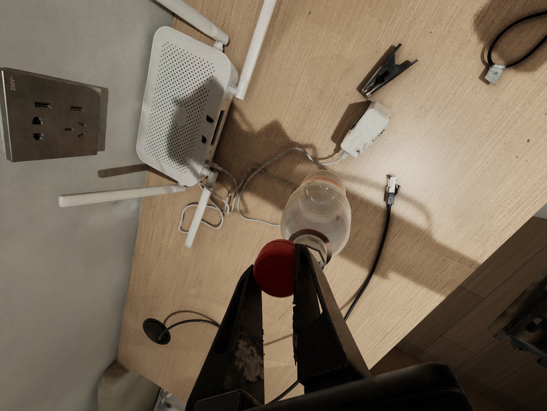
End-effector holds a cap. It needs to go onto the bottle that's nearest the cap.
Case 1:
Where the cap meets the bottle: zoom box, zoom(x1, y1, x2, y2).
zoom(250, 170, 360, 280)
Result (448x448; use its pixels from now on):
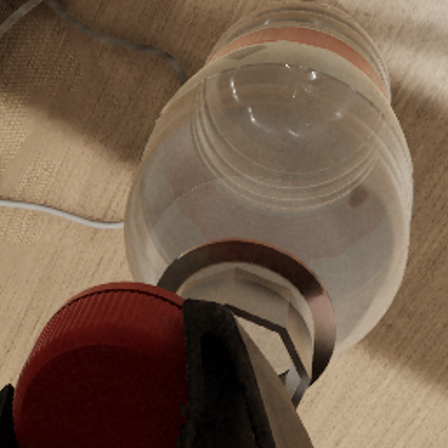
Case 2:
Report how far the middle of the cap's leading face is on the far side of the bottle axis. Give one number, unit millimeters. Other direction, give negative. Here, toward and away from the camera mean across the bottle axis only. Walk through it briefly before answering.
Leading end at [132, 374], bottle at [229, 374]
Gap along the axis ≈ 10.2 mm
Pushed straight on, it lands at [146, 340]
Its miss has a component of 4.2 px closer to the camera
Scale that way ≈ 5.18 px/mm
Offset = 4.2 / 5.18 = 0.8 mm
So: -0.8
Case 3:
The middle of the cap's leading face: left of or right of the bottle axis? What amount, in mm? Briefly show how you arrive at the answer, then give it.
Leading end at [132, 374], bottle at [229, 374]
Gap along the axis ≈ 10.2 mm
Pushed straight on, it lands at [146, 340]
Its miss has a component of 89.3 px left
Scale that way ≈ 6.17 px/mm
Offset = 89.3 / 6.17 = 14.5 mm
So: Left, 14.5 mm
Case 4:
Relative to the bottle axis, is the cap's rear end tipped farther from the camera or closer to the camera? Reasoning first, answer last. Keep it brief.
If it were straight, the cap would be seen about 36° from end-on
It's seen about 29° from end-on
Its rear end leans 36 - 29 = 7° closer to the camera, so its leading end points farther from the camera
So: Closer
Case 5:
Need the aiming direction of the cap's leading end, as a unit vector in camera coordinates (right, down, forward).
[0.21, -0.22, 0.95]
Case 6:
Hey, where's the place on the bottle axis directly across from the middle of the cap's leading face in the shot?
[221, 411]
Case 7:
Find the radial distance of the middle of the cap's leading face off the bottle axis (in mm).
14.5 mm
